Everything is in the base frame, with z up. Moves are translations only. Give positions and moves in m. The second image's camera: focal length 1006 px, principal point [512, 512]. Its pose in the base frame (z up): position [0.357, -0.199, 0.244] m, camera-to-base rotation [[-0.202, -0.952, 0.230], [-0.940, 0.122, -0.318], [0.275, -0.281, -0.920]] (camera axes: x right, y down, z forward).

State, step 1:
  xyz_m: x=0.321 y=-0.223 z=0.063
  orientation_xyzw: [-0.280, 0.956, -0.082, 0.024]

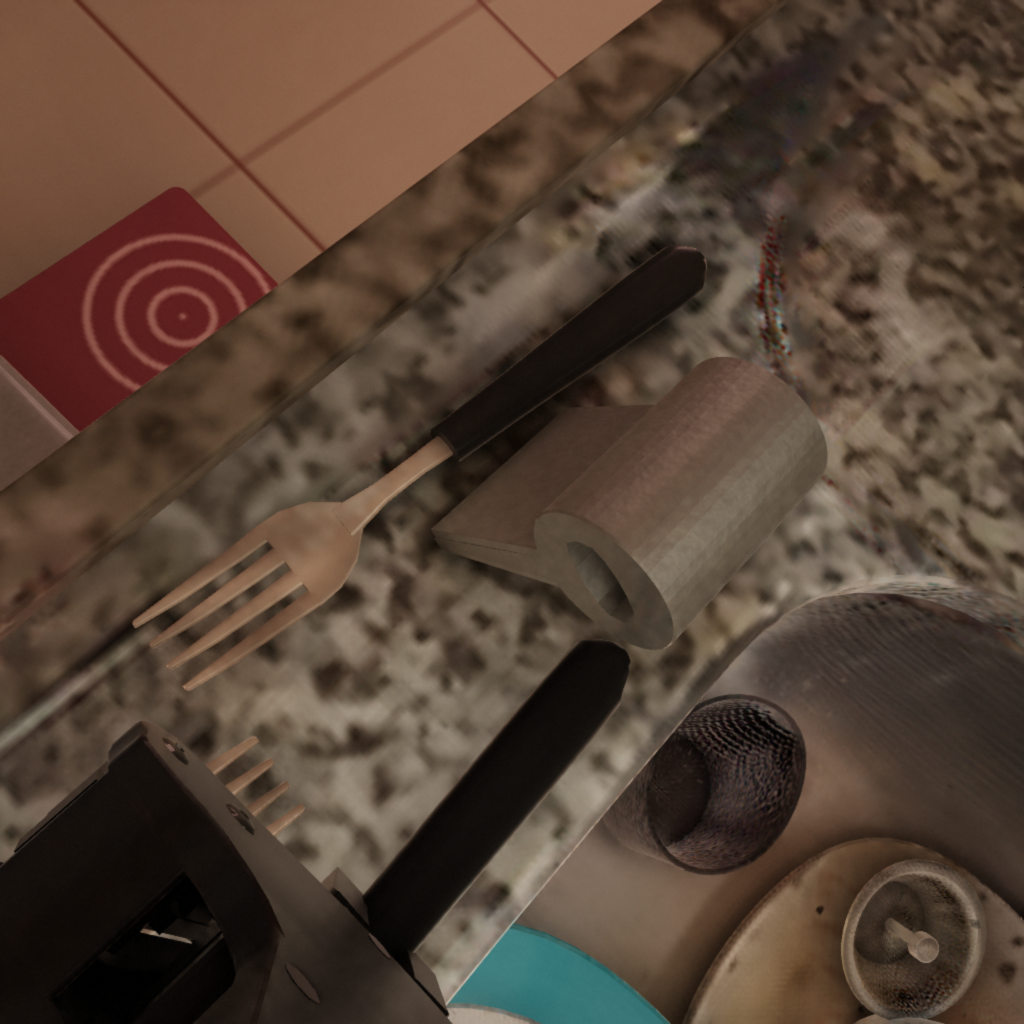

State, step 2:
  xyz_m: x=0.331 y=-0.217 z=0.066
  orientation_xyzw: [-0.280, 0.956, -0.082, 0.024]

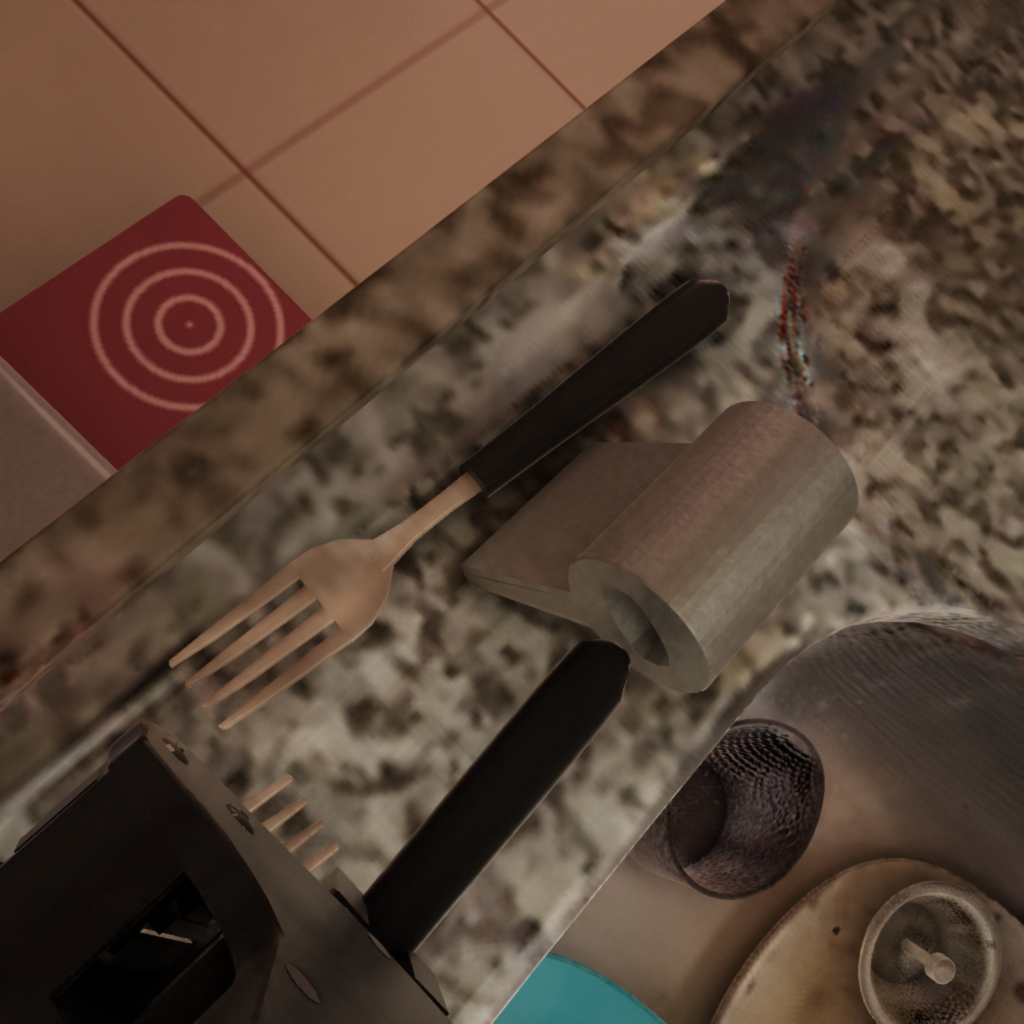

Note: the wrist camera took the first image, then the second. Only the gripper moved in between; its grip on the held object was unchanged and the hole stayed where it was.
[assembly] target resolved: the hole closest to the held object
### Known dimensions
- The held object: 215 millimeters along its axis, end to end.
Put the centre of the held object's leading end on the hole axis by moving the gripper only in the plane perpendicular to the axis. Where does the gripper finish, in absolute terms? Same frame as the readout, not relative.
x=0.332 y=-0.216 z=0.073

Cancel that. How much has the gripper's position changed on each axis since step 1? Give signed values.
x=0.010 y=0.006 z=0.003
